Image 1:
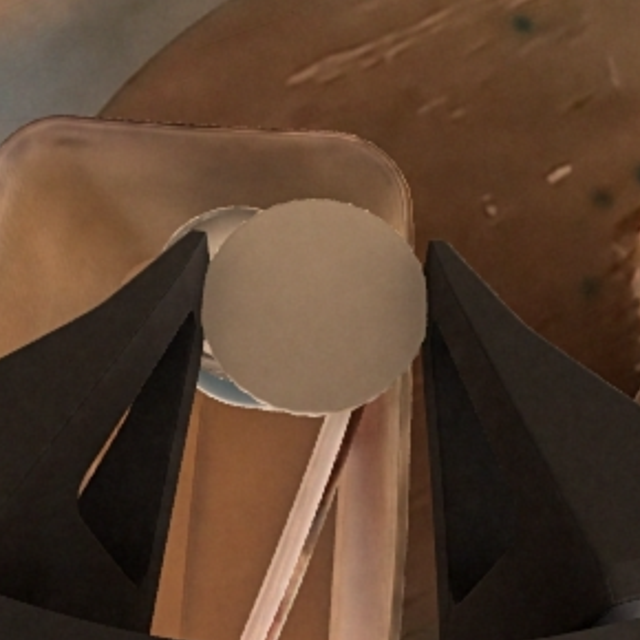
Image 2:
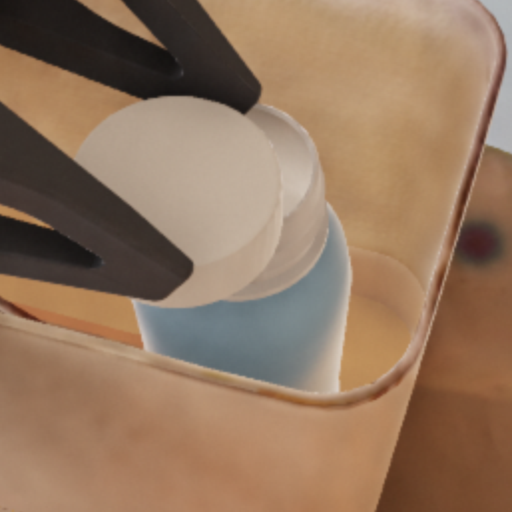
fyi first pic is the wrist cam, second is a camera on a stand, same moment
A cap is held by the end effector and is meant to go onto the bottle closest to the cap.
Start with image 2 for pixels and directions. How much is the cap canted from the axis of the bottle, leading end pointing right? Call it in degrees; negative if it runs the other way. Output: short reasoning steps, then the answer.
Leading end at (178, 219)
10 mm back along its center line: (176, 190)
If it were straight, that would be at (175, 189)
The difference has a component of 0.7 px right
At about 5.21 px/mm, that's 0.7 / 5.21 = 0.1 mm
Its top leans asin(0.1 / 10) = 1° that way, so its leading end points left
So: -1
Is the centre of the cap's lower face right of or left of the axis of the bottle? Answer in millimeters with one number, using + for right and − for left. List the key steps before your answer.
Leading end at (178, 219), bottle at (233, 165)
Gap along the axis ≈ 1.0 mm
Pushed straight on, it lands at (179, 222)
Its miss has a component of 59.2 px left
Scale that way ≈ 5.01 px/mm
Offset = 59.2 / 5.01 = 11.8 mm
So: -11.8
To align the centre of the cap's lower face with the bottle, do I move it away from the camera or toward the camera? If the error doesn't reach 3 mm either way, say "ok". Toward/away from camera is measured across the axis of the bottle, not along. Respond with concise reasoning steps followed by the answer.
Image 2: leading end at (178, 219), bottle at (233, 165)
Image 1: leading end at (314, 316), bottle at (235, 282)
Let g be the gap along the axis, d the offset away from image 2's camera, and s the offset to the right in image 2
s ≈ -11.8 mm
In image 2 it looks -9.9 mm out along the axis: 0.6 g + 0.8 d + 0.02 s = -9.9
In image 1 it looks 10.1 mm across the axis (right is positive): -0.98 d + 0.21 s = 10.1
Solving: g = 1.0 mm, d = -12.8 mm
So: Away
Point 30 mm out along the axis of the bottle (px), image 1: (210, 239)
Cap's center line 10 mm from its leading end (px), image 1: (314, 305)
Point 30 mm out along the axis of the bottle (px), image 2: (228, 68)
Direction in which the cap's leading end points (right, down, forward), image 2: [-0.02, 0.50, 0.87]
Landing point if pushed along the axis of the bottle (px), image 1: (314, 316)
